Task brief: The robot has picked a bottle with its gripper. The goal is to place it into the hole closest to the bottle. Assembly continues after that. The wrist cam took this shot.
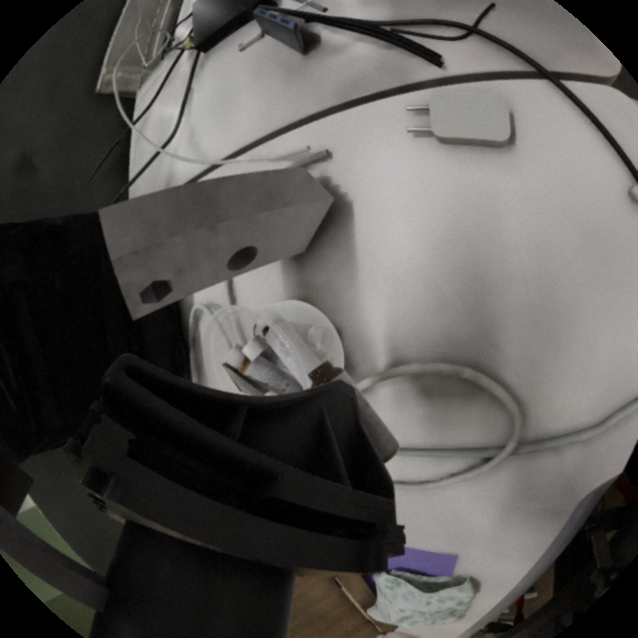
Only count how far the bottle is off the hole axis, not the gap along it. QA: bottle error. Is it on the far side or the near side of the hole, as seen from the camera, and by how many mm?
Near side, 2.7 mm
